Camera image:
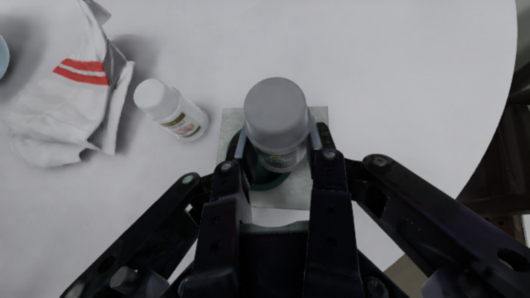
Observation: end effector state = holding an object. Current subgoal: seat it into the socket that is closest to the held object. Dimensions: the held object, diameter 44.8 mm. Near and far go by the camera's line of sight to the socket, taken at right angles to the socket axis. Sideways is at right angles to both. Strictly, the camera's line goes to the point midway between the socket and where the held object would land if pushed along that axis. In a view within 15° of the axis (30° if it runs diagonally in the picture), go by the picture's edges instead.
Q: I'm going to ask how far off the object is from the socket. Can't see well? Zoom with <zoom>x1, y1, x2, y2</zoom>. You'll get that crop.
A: <zoom>170, 50, 370, 250</zoom>
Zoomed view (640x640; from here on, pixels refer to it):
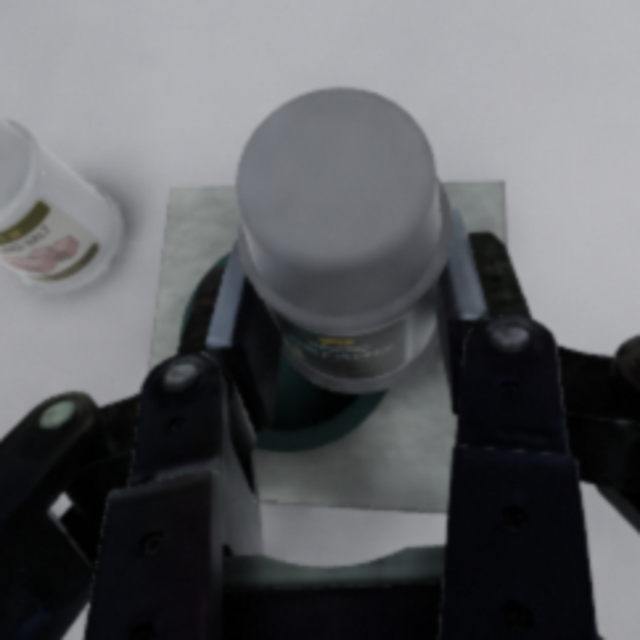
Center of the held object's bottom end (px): (357, 307)
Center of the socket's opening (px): (287, 336)
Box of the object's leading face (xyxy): [272, 228, 445, 394]
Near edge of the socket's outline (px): (319, 424)
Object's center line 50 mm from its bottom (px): (342, 223)
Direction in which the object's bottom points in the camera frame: [0.14, 0.28, 0.95]

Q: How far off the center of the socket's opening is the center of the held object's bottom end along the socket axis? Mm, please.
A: Hard to tell from this far: probably 0 to 15 mm. A closer look would help.
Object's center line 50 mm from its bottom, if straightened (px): (345, 228)
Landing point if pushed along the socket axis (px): (357, 310)

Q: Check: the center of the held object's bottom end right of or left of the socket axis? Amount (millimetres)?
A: Right, 19.6 mm

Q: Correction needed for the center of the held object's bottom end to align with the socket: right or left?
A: Left

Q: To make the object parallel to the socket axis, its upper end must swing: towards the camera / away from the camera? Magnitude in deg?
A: Towards, 1°

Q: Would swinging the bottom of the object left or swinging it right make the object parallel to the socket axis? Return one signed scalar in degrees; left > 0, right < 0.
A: 0
